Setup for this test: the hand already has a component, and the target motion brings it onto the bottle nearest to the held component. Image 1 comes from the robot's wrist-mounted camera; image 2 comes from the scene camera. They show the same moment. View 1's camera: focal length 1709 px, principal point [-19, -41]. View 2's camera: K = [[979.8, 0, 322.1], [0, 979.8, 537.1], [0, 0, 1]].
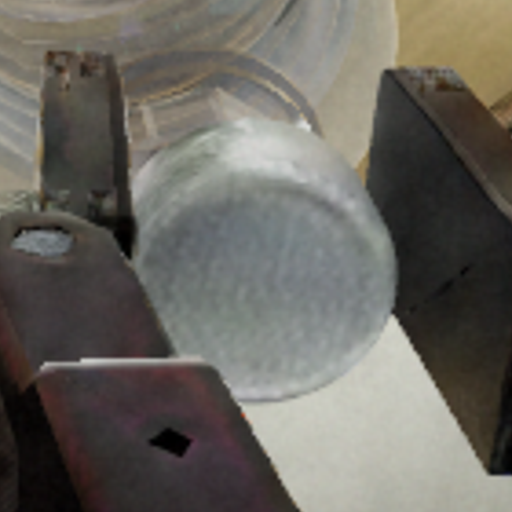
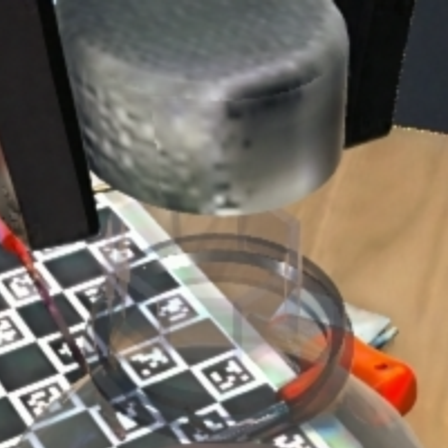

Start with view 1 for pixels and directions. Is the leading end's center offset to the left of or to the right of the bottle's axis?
right

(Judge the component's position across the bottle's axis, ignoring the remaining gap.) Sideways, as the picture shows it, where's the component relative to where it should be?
Too far right

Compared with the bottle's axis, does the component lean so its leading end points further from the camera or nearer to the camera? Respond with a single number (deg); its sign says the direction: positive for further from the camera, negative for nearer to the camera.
-1.4

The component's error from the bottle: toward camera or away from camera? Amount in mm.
Toward camera, 1.7 mm.
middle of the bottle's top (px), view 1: [202, 209]
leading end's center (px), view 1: [243, 237]
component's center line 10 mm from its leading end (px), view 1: [262, 293]
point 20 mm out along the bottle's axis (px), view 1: [233, 314]
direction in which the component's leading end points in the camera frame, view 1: [-0.03, -0.38, 0.93]
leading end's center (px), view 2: [208, 130]
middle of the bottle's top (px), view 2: [203, 241]
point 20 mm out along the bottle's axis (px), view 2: [196, 48]
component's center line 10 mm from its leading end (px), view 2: [207, 26]
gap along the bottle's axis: 10.2 mm
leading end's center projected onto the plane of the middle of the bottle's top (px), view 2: [211, 220]
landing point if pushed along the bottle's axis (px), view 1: [227, 187]
